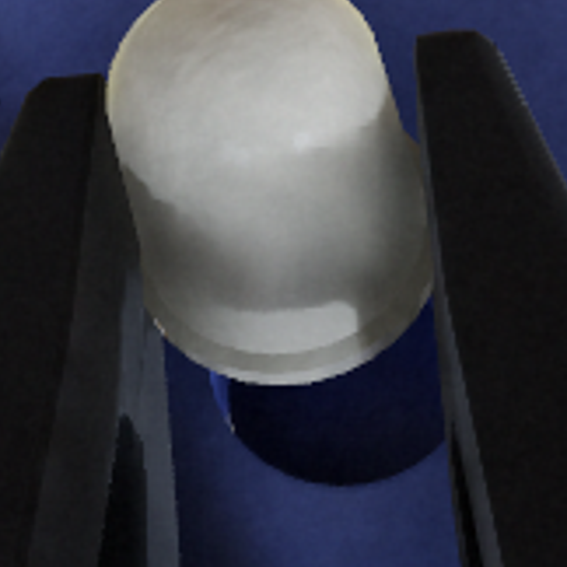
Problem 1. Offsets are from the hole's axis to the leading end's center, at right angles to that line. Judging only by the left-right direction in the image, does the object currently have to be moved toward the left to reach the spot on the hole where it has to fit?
No
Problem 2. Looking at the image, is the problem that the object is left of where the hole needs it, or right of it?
It's left of it.
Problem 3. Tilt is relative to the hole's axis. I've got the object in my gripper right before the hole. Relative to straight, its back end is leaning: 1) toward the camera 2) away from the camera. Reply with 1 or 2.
2
